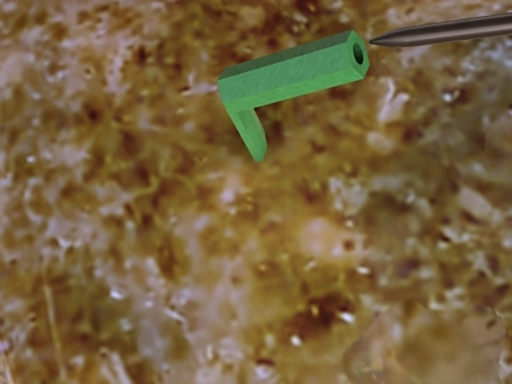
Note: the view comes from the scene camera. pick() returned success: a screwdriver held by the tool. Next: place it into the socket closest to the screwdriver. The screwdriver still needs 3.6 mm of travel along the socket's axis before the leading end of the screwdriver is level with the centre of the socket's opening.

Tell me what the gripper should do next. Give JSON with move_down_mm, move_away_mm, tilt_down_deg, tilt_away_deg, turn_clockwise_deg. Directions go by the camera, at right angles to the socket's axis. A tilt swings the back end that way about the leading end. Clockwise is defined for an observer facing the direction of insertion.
{"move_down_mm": 2.3, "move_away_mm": -1.9, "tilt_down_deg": -8, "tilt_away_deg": -2, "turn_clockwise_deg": 0}
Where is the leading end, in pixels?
x=369, y=42
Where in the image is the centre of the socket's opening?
x=358, y=53
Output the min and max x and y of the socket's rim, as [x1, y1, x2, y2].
[352, 43, 363, 64]
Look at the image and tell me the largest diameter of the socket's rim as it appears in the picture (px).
22 px
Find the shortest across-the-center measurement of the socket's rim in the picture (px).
9 px
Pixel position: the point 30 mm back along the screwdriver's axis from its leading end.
x=473, y=28
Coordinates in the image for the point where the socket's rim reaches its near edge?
x=353, y=55
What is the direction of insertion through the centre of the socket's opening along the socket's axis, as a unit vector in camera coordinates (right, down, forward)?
[-0.82, 0.16, 0.55]
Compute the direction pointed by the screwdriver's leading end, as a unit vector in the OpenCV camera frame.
[-0.87, 0.03, 0.50]
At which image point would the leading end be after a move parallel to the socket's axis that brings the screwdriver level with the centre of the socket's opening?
x=358, y=45
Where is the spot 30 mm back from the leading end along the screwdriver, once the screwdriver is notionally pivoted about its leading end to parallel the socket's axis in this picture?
x=470, y=12
